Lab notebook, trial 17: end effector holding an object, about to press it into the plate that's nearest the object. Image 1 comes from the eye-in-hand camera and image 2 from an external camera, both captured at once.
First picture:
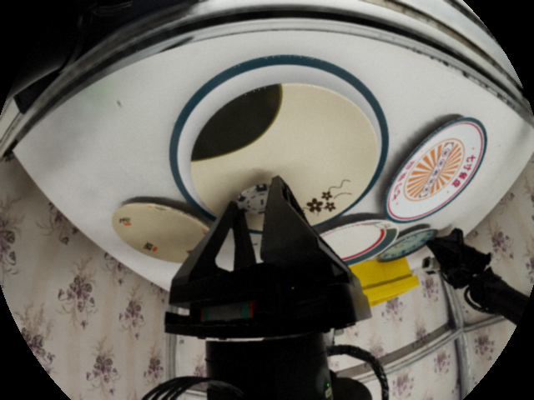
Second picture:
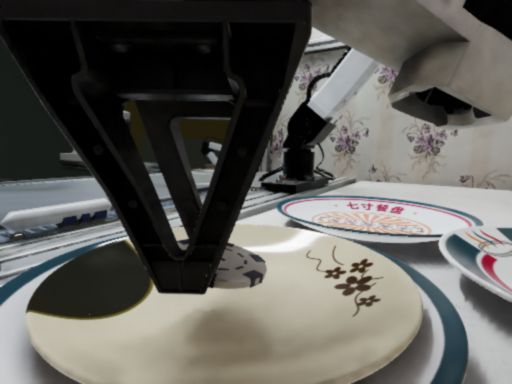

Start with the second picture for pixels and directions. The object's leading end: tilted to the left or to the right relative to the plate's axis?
Left
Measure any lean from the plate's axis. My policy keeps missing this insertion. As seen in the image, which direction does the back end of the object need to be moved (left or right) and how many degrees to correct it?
Left, 11 degrees
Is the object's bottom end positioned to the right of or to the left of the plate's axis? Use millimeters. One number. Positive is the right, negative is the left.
-7.5
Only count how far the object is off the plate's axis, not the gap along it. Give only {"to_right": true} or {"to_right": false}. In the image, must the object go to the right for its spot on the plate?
{"to_right": true}
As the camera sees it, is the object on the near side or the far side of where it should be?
the near side
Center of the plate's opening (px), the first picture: (289, 180)
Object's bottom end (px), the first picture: (261, 198)
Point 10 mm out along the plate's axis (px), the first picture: (291, 189)
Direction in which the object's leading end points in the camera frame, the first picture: [-0.18, -0.84, 0.51]
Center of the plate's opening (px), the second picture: (233, 263)
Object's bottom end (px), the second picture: (215, 264)
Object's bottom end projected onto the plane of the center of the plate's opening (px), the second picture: (215, 287)
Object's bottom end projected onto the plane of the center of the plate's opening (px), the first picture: (260, 190)
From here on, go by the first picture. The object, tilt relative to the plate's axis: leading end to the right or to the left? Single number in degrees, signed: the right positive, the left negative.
-6
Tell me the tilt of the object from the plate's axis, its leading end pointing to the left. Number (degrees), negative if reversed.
6
